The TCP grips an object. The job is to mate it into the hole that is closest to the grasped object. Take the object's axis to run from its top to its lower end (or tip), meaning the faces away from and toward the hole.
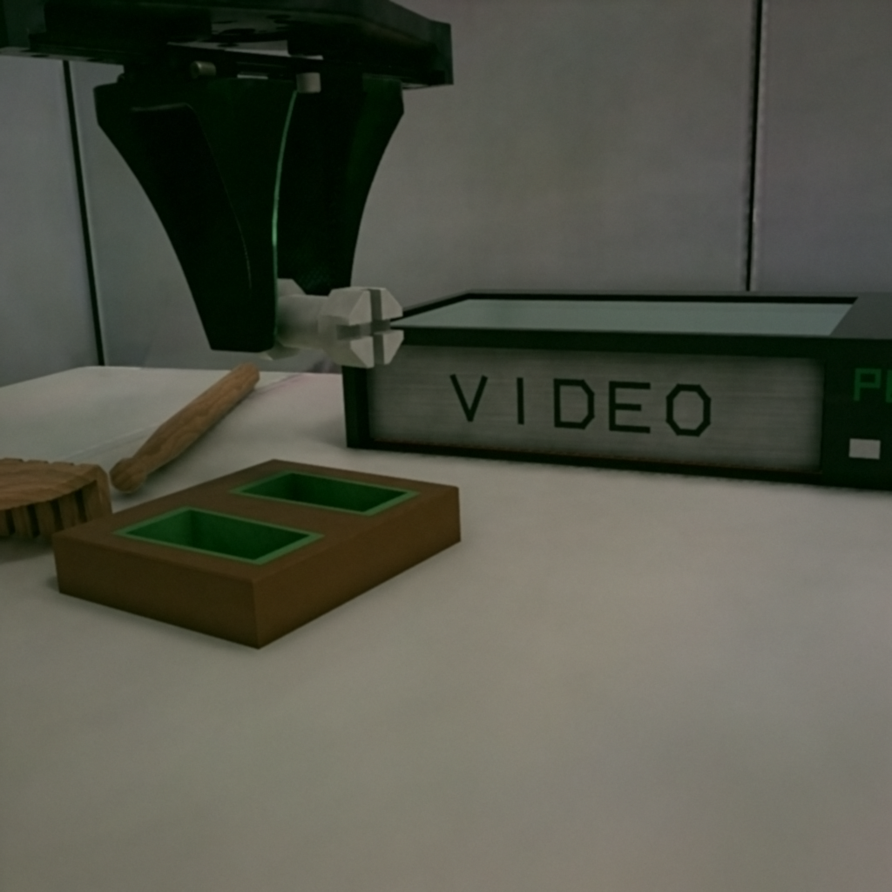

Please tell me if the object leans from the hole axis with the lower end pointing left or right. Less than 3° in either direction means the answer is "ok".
ok
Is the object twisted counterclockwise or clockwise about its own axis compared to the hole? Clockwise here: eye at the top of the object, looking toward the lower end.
Clockwise
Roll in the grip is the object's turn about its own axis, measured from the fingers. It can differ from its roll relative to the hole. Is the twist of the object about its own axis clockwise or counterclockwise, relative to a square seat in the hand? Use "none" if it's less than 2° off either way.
Clockwise
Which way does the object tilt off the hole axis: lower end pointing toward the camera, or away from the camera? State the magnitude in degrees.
Away, 0.1°
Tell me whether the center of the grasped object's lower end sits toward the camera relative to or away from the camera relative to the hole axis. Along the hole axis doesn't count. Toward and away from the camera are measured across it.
Toward
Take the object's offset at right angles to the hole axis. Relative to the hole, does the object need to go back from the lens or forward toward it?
Back from the lens, 7.4 mm.
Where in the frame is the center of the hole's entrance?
(323, 491)
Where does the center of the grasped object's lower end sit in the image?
(322, 362)
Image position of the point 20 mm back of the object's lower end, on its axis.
(317, 290)
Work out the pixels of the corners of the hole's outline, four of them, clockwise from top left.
(239, 491), (291, 472), (410, 491), (360, 513)
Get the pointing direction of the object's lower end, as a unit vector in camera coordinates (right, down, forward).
[0.04, 0.97, 0.25]
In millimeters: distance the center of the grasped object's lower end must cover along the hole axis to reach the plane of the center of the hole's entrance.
39.6 mm
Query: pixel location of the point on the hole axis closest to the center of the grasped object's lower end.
(314, 358)
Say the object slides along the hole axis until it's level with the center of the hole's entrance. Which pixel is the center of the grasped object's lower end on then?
(331, 498)
